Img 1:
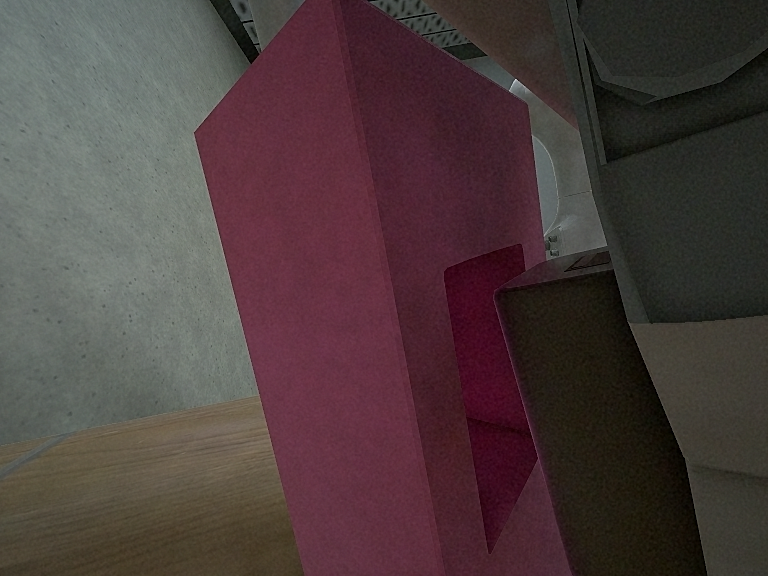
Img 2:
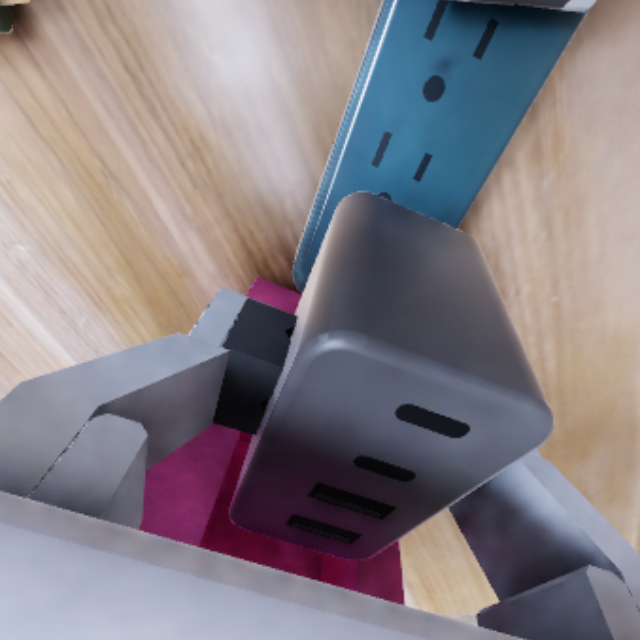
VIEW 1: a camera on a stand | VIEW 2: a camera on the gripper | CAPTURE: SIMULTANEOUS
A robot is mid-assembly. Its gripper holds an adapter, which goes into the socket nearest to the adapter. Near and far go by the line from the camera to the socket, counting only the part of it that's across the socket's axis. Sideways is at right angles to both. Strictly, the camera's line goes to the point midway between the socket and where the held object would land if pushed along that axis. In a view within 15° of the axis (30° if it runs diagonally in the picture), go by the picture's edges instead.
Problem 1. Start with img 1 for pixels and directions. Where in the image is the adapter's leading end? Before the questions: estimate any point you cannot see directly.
(548, 395)

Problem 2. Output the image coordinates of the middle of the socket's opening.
(508, 375)

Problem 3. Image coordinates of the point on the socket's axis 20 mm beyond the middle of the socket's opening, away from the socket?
(647, 394)

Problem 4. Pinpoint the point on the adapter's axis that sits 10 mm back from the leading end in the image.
(619, 398)

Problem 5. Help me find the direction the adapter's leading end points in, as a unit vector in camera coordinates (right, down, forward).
[-0.71, 0.18, 0.67]

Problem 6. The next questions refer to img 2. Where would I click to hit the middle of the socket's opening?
(295, 477)

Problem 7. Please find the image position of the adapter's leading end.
(310, 454)

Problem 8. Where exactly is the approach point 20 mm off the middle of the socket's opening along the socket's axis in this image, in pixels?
(327, 425)

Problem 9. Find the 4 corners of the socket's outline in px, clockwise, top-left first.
(254, 393), (356, 430), (356, 599), (197, 551)

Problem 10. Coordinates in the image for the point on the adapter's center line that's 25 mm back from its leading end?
(352, 391)

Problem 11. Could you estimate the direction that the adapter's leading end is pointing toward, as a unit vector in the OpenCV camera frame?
[-0.32, 0.65, 0.69]

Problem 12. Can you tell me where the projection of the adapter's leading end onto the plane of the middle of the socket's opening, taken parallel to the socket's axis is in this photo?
(300, 471)

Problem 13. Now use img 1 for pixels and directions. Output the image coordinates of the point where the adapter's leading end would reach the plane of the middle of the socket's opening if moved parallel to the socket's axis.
(507, 388)

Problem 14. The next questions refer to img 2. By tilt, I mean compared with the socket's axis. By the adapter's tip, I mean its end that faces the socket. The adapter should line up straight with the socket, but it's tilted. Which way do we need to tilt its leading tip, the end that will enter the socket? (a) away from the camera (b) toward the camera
b

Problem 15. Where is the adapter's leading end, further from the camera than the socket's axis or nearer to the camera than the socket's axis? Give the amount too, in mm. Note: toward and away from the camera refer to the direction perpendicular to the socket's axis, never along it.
Further, 2.3 mm

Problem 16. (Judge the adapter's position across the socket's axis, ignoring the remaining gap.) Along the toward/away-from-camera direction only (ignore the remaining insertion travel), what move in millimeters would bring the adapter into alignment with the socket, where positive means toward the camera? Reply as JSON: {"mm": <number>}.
{"mm": 2.3}

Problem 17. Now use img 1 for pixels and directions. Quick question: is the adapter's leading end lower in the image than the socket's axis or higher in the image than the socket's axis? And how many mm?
Lower, 2.3 mm

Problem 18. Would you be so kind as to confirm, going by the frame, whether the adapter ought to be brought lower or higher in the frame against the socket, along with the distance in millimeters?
Higher, 2.3 mm

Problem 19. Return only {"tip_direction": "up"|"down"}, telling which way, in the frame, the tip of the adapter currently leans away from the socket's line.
{"tip_direction": "down"}

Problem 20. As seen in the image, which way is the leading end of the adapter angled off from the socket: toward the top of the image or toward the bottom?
bottom
